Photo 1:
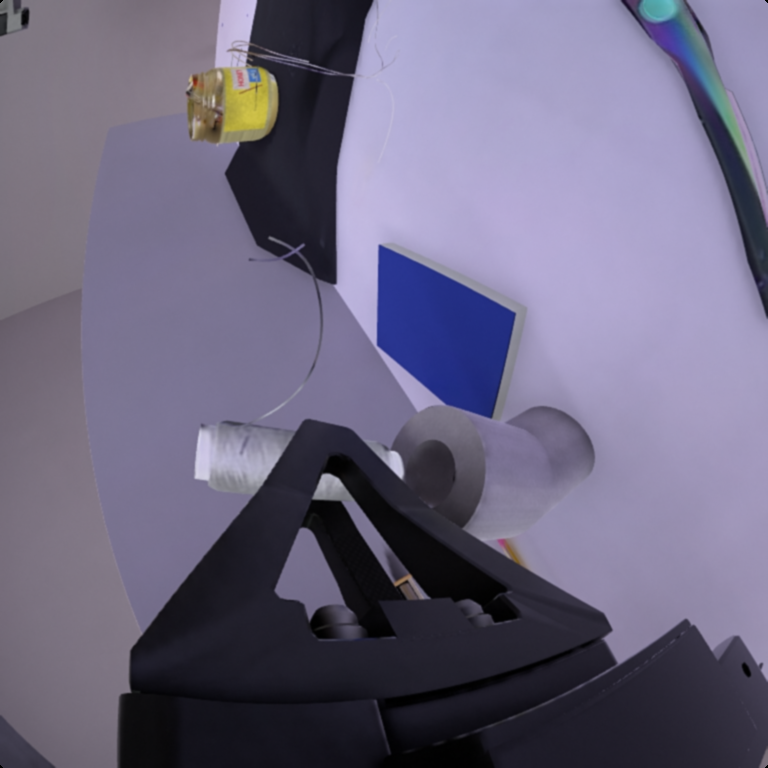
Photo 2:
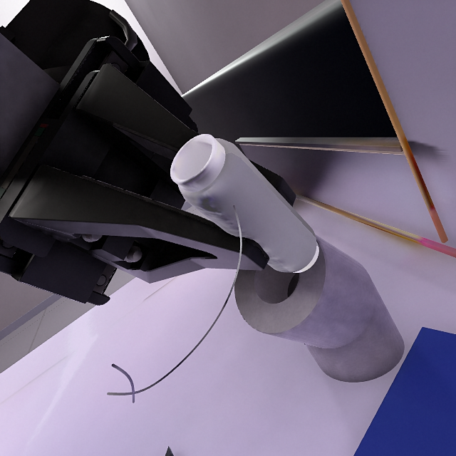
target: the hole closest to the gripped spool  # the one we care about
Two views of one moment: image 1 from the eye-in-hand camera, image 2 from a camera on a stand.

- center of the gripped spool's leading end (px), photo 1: [391, 473]
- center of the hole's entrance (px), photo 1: [428, 473]
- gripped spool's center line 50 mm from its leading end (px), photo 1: [226, 456]
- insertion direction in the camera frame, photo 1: [0.78, 0.25, 0.58]
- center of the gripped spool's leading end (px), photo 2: [299, 253]
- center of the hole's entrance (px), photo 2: [275, 276]
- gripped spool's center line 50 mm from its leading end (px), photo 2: [212, 174]
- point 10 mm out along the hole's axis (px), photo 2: [258, 269]
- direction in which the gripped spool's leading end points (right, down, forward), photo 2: [0.57, 0.45, 0.69]
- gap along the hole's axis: 3 mm
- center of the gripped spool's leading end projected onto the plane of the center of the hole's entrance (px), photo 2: [304, 256]
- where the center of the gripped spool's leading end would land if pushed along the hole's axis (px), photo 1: [398, 474]
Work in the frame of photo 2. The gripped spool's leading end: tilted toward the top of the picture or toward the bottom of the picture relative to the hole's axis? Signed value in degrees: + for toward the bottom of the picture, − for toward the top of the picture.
8.0
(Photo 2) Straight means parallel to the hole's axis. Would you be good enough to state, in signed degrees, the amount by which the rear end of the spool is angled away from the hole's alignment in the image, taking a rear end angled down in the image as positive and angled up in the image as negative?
-8.0°
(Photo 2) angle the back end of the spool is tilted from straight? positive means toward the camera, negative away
+2.9°
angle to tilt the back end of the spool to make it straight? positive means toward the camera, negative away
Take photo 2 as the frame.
-2.9°
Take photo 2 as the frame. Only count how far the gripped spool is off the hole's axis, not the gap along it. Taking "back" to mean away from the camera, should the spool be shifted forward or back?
back
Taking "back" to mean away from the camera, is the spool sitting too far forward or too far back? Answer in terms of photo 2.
too far forward
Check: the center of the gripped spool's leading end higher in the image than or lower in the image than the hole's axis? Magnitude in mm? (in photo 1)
lower, 2 mm
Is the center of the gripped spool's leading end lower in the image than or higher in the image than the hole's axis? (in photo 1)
lower
